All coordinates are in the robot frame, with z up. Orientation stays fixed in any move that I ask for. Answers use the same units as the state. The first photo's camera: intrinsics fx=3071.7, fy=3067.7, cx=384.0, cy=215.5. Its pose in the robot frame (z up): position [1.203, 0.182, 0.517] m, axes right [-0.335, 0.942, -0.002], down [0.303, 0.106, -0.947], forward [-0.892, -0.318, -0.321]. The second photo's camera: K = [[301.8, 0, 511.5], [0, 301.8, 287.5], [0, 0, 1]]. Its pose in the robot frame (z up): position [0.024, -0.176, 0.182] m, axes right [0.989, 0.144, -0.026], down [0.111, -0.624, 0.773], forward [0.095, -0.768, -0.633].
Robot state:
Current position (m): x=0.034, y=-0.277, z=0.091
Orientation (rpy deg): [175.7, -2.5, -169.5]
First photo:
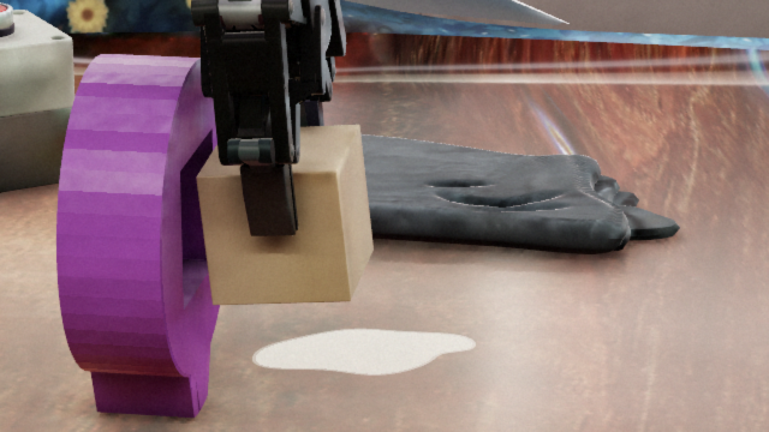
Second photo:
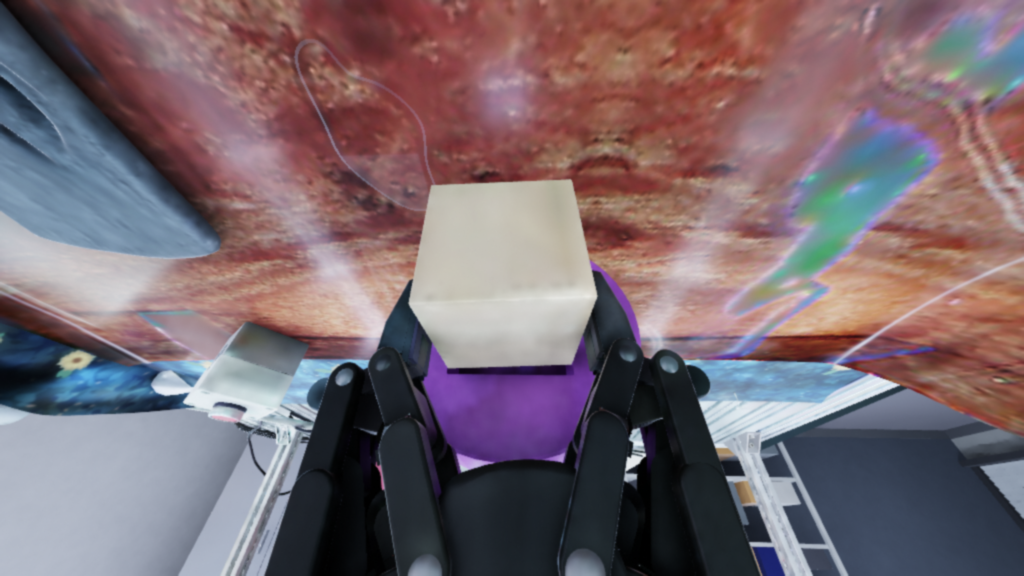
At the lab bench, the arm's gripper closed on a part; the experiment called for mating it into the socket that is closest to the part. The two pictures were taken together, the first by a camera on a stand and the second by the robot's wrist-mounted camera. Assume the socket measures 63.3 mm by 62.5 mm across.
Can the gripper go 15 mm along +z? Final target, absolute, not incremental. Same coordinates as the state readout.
x=0.034, y=-0.277, z=0.106
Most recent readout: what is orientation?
[175.7, -2.5, -169.5]
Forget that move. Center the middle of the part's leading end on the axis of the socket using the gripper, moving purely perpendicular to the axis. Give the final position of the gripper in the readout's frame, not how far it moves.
x=0.035, y=-0.277, z=0.090
